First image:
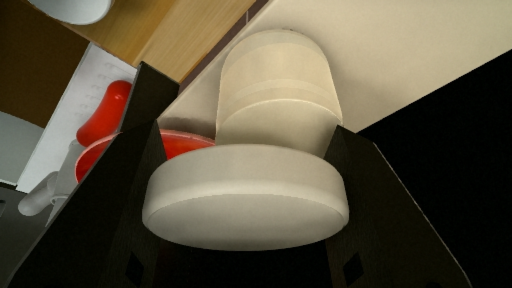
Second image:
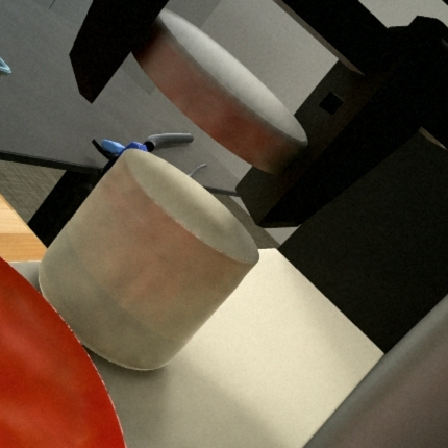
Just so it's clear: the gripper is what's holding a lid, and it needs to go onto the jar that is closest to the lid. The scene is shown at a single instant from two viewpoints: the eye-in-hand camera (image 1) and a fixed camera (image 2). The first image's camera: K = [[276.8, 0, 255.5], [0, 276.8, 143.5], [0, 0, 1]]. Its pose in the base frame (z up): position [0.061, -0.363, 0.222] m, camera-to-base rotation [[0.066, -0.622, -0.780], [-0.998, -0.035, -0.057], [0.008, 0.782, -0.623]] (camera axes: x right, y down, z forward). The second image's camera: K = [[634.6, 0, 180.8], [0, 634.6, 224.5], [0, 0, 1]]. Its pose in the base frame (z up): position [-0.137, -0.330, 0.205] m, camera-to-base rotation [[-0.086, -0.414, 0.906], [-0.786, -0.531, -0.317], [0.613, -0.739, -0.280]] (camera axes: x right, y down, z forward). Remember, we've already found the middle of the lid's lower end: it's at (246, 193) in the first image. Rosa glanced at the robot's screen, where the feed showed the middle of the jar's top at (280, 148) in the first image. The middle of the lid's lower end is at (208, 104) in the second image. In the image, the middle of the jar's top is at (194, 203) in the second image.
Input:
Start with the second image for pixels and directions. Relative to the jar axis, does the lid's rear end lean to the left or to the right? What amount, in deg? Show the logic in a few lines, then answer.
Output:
Leading end at (208, 104)
10 mm back along its center line: (238, 69)
If it were straight, that would be at (237, 67)
The difference has a component of 1.9 px to the right
At about 4.61 px/mm, that's 1.9 / 4.61 = 0.4 mm
Its rear end leans asin(0.4 / 10) = 2° that way, so its leading end points to the left
Answer: 2 deg right
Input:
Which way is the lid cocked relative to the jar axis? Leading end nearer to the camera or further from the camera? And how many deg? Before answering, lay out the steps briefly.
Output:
If it were straight, the lid would be seen about 84° from end-on
It's seen about 78° from end-on
Its rear end leans 84 - 78 = 6° nearer to the camera, so its leading end points further from the camera
Answer: 6 deg further
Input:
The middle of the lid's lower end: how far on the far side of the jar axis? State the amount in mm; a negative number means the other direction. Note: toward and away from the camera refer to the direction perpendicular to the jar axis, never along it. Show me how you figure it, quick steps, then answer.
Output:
The second image: leading end at (208, 104), jar at (194, 203)
The first image: leading end at (246, 193), jar at (280, 148)
Let g be the gap along the axis, d the offset away from the second image's camera, and s the offset to the right in the second image
s ≈ -11.4 mm
In the second image it looks 19.0 mm out along the axis: 0.97 g + 0.24 d + 0.01 s = 19.0
In the first image it looks 10.3 mm out along the axis: 0.79 g - 0.54 d + 0.28 s = 10.3
Solving: g = 19.0 mm, d = 2.8 mm
Answer: 2.8
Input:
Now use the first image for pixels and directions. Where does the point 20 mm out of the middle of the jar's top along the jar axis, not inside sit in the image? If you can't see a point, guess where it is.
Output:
(284, 209)
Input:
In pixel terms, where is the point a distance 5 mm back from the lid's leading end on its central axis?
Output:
(246, 213)
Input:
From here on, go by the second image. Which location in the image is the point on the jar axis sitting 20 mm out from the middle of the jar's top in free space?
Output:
(250, 134)
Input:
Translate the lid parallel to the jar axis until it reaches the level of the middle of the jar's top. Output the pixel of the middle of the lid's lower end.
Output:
(157, 169)
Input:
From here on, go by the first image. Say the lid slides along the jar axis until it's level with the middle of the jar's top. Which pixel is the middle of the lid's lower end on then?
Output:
(247, 133)
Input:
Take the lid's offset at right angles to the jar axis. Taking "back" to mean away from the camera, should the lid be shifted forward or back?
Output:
back
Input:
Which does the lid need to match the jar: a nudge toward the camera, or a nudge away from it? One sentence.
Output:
It needs a nudge away from the camera.
